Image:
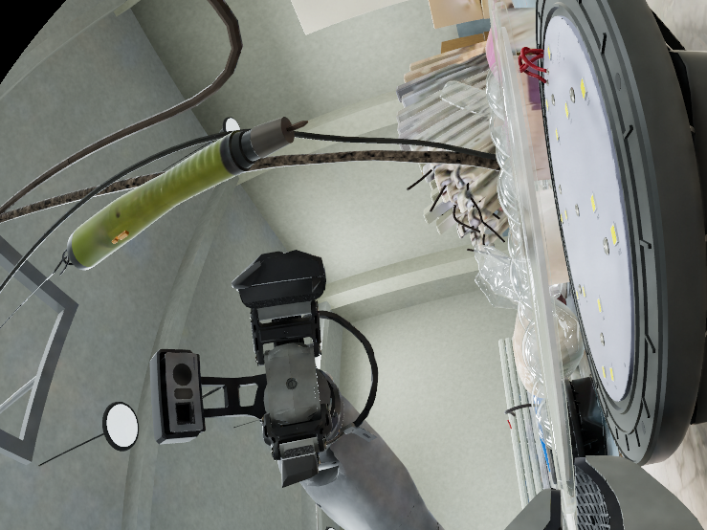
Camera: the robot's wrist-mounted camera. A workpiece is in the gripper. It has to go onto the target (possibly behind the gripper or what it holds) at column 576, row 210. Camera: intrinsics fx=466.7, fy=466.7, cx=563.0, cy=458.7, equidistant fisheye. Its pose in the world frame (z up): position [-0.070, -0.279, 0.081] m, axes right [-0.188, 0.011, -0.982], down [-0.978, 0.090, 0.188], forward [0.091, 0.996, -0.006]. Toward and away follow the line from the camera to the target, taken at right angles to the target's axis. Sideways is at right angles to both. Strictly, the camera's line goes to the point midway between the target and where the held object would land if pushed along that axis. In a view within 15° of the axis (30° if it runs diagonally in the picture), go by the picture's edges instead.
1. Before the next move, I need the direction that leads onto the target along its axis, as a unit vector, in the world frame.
[0.00, 0.00, -1.00]

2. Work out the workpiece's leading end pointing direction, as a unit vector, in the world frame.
[-0.03, 0.02, -1.00]

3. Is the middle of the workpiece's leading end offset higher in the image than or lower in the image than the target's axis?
lower

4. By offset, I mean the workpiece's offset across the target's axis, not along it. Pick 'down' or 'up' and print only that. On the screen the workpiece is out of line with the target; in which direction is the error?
down

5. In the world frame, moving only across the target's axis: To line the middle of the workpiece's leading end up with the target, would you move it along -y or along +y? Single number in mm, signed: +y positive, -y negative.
-6

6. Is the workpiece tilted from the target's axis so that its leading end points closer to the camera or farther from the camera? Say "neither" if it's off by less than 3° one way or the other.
neither

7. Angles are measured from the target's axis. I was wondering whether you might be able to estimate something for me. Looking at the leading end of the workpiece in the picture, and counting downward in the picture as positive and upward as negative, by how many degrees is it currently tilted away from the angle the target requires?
+2°

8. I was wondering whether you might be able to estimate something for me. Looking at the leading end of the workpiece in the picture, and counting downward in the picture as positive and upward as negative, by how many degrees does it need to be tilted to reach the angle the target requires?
-2°
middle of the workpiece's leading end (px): [533, 254]
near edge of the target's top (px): [616, 192]
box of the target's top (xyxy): [542, 16, 628, 401]
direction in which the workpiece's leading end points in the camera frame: [0.99, -0.15, 0.03]
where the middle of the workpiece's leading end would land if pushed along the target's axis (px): [582, 246]
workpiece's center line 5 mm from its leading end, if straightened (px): [520, 256]
